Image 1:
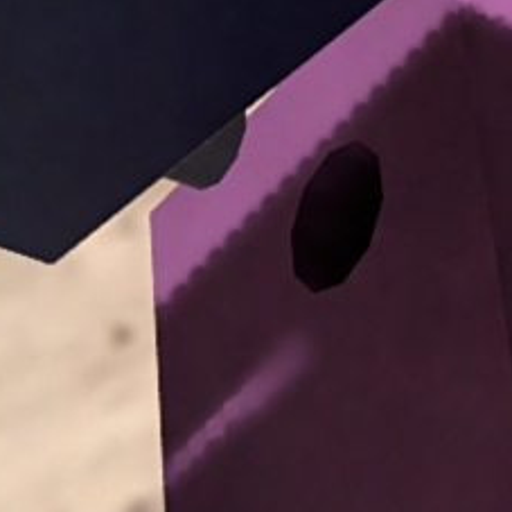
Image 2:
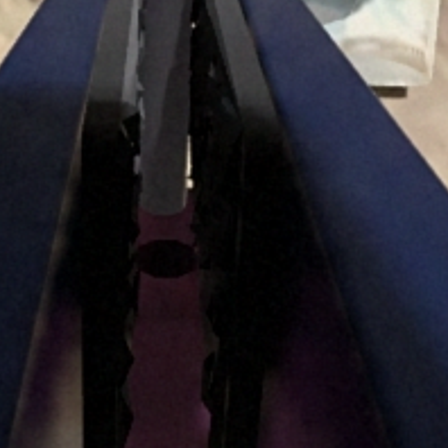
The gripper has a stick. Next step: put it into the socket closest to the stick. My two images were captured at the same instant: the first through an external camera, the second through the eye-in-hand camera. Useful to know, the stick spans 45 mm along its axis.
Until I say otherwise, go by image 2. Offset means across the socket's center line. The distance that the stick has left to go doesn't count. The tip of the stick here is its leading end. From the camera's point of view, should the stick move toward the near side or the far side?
Toward the far side.
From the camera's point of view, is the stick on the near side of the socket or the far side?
The near side.
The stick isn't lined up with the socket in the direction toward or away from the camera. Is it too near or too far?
Too near
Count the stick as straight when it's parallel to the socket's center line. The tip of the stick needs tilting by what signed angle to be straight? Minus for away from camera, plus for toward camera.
+2°
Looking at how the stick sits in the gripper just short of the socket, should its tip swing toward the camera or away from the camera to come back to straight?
Its tip should swing 2° toward the camera.
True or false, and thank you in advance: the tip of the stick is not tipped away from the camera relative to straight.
False
